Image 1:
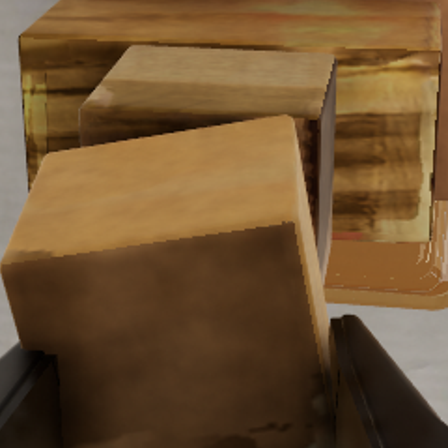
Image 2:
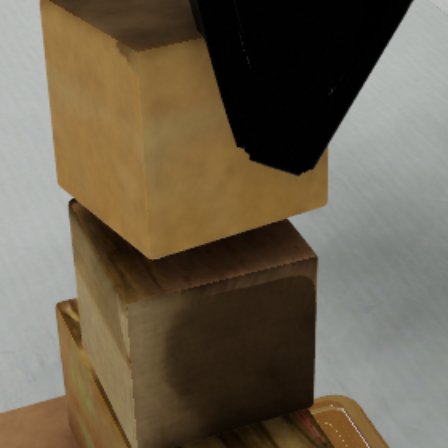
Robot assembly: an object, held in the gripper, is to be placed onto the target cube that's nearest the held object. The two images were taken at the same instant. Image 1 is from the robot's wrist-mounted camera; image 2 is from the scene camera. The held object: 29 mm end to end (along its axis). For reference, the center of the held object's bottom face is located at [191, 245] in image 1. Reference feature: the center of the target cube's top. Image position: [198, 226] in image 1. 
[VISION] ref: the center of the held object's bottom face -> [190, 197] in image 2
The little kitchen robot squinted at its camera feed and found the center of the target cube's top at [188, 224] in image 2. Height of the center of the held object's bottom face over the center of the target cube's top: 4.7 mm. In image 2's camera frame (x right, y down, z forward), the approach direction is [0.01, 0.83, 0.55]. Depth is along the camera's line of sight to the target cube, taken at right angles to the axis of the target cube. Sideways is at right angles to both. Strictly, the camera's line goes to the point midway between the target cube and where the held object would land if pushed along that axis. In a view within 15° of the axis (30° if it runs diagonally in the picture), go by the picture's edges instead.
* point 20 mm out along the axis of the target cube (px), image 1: [168, 298]
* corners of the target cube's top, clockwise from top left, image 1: [74, 105], [322, 116], [316, 342], [85, 328]
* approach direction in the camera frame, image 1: [0.11, -0.38, 0.92]
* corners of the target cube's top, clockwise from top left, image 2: [64, 197], [242, 157], [322, 253], [123, 304]
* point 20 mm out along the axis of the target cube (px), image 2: [182, 103]
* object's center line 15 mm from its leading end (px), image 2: [185, 99]
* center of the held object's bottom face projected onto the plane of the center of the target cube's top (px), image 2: [191, 224]
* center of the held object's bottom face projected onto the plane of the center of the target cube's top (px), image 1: [197, 229]
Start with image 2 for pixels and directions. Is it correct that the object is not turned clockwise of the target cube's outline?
Yes
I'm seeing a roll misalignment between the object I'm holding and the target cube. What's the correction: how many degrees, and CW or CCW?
10.2° CW
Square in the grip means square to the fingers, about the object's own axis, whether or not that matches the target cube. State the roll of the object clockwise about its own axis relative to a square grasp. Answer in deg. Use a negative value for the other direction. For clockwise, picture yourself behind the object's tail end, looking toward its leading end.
-9.3
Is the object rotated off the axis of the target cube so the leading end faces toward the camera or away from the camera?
toward
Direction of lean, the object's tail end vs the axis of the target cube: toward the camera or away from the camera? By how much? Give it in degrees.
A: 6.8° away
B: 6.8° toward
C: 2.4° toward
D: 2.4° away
A
